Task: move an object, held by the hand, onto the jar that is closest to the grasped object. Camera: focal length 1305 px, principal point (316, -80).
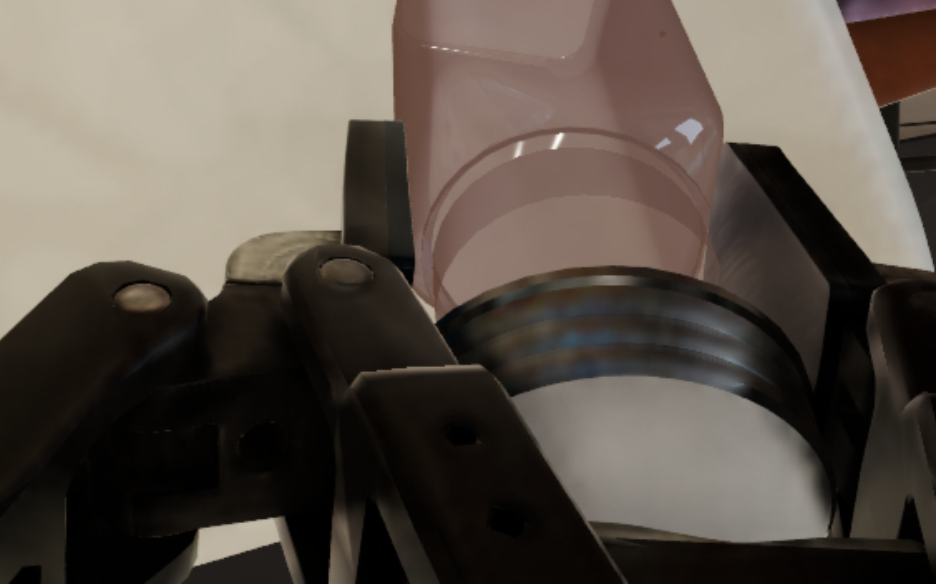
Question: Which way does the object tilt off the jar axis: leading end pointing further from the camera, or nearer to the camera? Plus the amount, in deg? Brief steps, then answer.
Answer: Leading end at (594, 416)
10 mm back along its center line: (607, 501)
If it were straight, that would be at (606, 491)
The difference has a component of 10.5 px further from the camera
At about 7.71 px/mm, that's 10.5 / 7.71 = 1.4 mm
Its rear end leans asin(1.4 / 10) = 8° that way, so its leading end points nearer to the camera
=> 8° nearer

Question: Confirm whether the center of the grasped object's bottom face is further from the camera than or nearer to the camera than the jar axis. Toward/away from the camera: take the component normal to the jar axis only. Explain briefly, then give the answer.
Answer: Leading end at (594, 416), jar at (582, 318)
Gap along the axis ≈ 27.8 mm
Pushed straight on, it lands at (569, 252)
Its miss has a component of 66.4 px nearer to the camera
Scale that way ≈ 6.48 px/mm
Offset = 66.4 / 6.48 = 10.2 mm
=> nearer

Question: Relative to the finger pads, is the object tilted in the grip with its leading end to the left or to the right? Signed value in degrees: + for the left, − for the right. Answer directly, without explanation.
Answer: -1
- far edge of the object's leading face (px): (614, 546)
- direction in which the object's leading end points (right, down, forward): [0.06, -0.51, 0.86]
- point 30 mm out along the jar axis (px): (611, 506)
